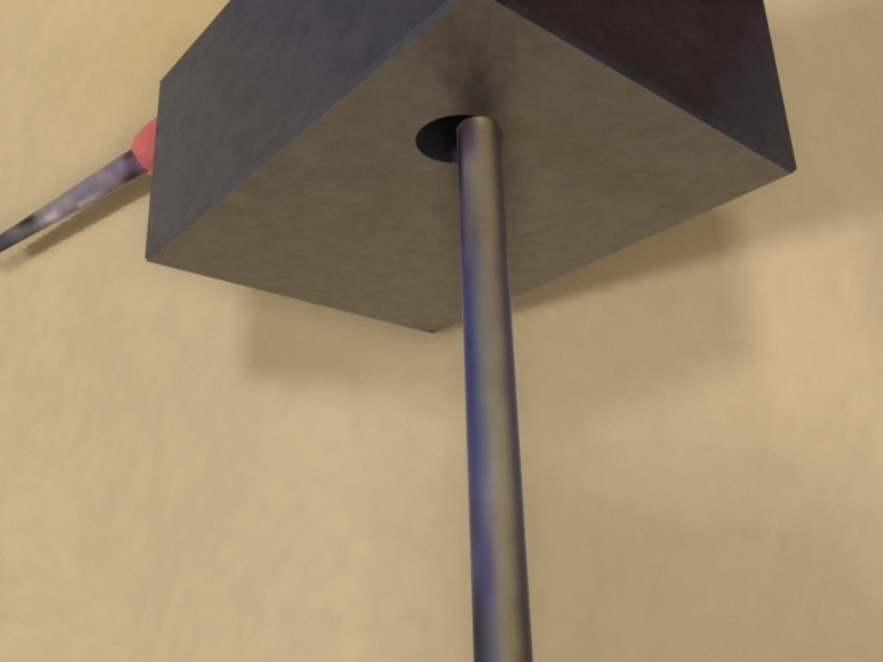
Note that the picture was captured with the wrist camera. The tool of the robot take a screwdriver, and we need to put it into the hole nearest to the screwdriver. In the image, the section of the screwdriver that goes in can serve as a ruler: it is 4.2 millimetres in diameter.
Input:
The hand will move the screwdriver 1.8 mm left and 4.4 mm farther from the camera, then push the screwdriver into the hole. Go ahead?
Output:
Yes. It's already straight, so go ahead.
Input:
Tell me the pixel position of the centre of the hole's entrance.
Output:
(459, 140)
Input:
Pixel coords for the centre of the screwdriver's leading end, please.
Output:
(478, 128)
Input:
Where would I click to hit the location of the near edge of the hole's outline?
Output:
(457, 114)
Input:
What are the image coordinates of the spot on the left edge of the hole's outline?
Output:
(415, 142)
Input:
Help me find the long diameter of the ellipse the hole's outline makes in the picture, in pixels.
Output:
88
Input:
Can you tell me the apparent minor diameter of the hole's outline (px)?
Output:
48
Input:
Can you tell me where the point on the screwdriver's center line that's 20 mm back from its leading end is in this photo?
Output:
(487, 332)
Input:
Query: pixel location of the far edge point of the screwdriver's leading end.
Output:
(478, 140)
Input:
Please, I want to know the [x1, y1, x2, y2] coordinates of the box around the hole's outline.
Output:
[415, 114, 503, 163]
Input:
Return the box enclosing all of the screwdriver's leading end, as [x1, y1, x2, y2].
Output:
[456, 116, 500, 140]
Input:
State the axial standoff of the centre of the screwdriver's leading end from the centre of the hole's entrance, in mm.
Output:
1.7
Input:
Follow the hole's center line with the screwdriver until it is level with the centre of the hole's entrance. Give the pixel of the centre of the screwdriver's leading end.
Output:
(477, 113)
